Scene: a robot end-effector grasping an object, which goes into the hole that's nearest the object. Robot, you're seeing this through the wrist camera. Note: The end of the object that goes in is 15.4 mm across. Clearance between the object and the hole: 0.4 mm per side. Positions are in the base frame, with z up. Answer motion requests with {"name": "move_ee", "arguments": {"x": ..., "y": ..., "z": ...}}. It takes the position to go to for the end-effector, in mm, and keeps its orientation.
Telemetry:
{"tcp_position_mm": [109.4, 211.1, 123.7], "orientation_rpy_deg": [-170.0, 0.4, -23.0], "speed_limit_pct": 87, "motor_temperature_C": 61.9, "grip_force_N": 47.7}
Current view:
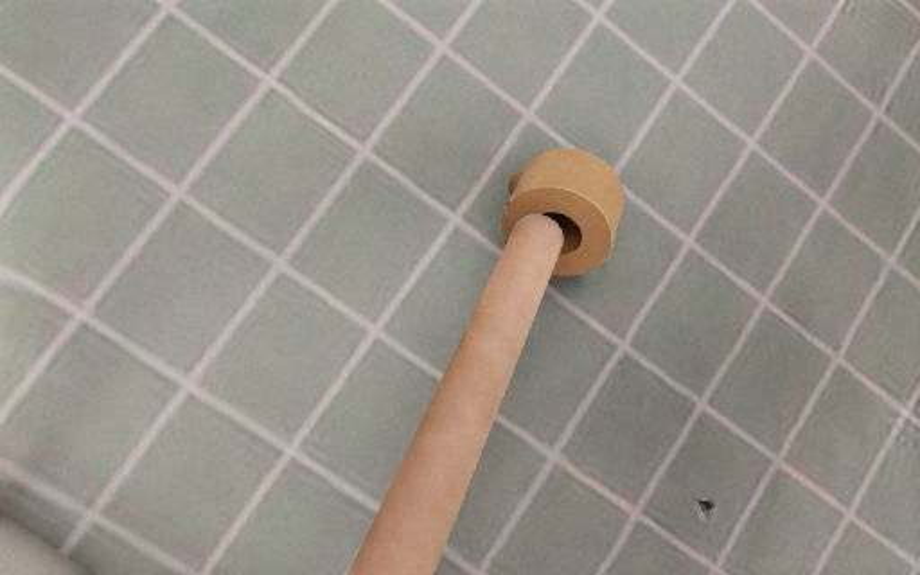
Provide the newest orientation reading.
[-170.0, 0.4, -23.0]
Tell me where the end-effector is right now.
[109.4, 211.1, 123.7]
